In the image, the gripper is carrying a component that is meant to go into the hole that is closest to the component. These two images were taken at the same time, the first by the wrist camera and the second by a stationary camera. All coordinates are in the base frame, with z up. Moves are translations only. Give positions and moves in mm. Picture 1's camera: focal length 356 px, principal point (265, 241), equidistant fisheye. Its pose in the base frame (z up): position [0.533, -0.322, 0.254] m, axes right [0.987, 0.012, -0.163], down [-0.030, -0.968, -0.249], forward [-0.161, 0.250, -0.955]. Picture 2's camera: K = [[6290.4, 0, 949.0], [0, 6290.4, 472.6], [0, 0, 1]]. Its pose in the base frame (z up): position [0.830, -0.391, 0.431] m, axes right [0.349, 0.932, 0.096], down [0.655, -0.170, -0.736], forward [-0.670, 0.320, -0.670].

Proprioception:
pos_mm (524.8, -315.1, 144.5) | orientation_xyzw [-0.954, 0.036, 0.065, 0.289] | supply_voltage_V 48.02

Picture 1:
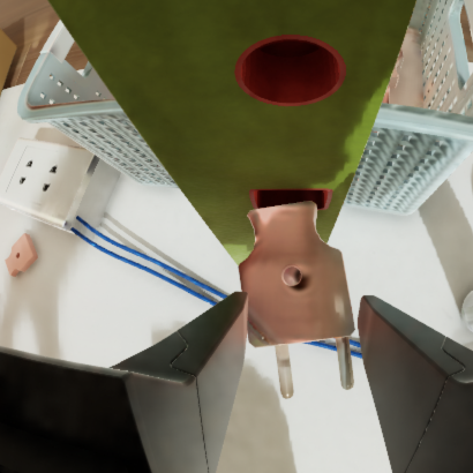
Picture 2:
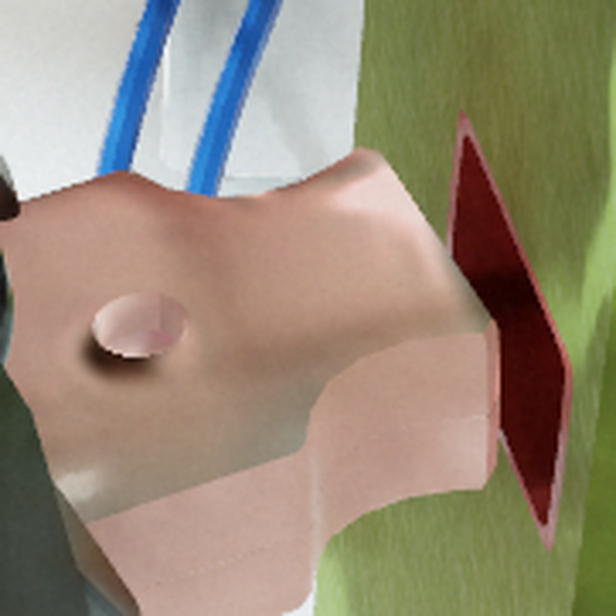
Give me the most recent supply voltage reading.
48.02 V
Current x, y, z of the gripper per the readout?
(524.8, -315.1, 144.5)
